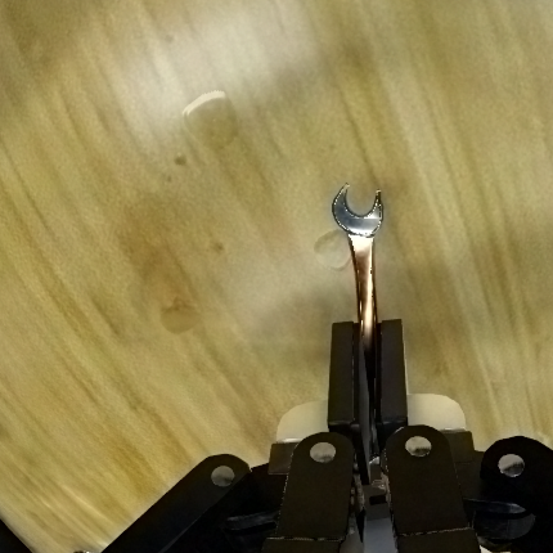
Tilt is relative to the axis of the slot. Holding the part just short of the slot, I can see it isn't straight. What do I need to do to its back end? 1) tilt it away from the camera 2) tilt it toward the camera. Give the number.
2
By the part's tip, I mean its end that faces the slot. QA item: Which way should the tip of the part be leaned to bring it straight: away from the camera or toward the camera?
The tip should be leaned 13° away from the camera.
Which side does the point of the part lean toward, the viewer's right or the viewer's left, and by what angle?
The viewer's left, 5°
